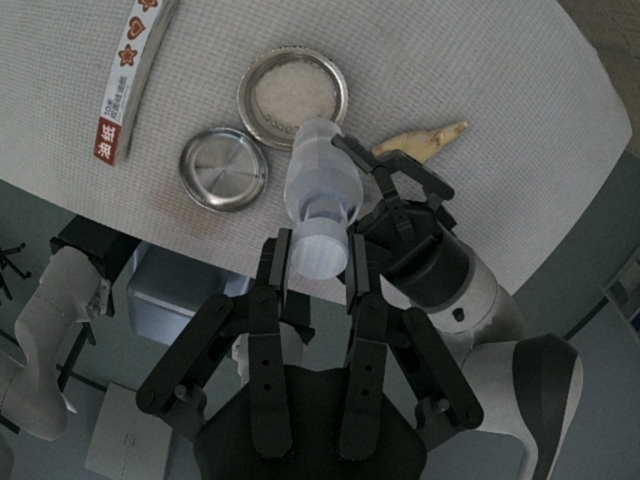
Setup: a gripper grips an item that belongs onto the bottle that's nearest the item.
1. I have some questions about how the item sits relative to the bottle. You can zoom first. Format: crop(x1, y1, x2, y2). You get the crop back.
crop(280, 180, 380, 280)
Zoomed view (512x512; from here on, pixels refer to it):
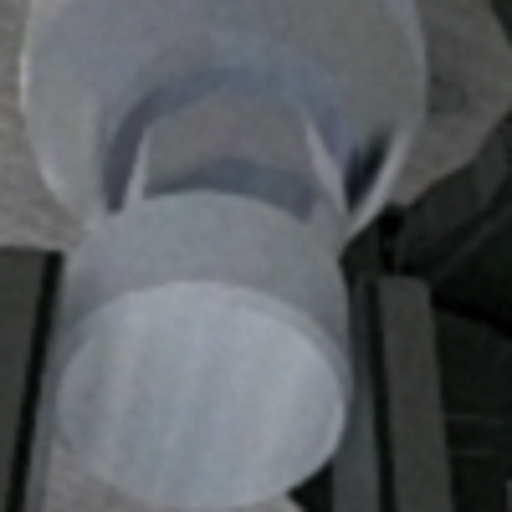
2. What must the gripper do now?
Swing the item's tail end 4 deg to the right and 2 deg toward the viewer, pivoting on its leading end. Shift the item 4.3 mm to the right and 1.7 mm toward the viewer. Then push it straight on.
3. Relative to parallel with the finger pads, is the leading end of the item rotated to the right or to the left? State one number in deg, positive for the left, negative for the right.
0
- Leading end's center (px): (204, 308)
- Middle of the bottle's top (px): (238, 243)
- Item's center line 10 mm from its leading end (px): (201, 369)
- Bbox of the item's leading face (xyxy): [61, 190, 346, 412]
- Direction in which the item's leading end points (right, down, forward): [0.03, -0.63, 0.77]
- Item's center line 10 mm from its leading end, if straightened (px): (207, 365)
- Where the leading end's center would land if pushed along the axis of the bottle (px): (201, 258)
